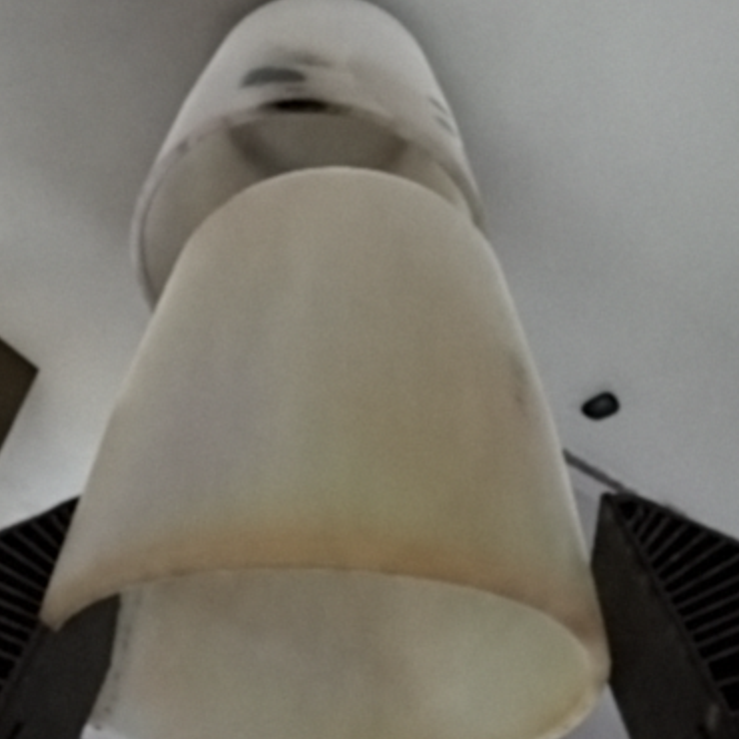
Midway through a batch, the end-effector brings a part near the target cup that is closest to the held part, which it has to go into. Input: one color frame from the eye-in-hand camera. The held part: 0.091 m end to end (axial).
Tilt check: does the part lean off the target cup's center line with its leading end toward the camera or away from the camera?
Toward

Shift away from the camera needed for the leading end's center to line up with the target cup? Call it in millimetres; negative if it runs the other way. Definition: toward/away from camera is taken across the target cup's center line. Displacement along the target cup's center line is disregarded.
4

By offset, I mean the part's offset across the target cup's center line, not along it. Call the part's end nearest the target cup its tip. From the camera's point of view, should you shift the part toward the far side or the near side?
The far side

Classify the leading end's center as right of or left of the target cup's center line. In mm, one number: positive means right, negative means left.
7
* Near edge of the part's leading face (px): (346, 164)
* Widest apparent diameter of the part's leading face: 310 px
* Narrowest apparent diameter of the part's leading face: 235 px
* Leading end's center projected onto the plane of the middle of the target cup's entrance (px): (339, 253)
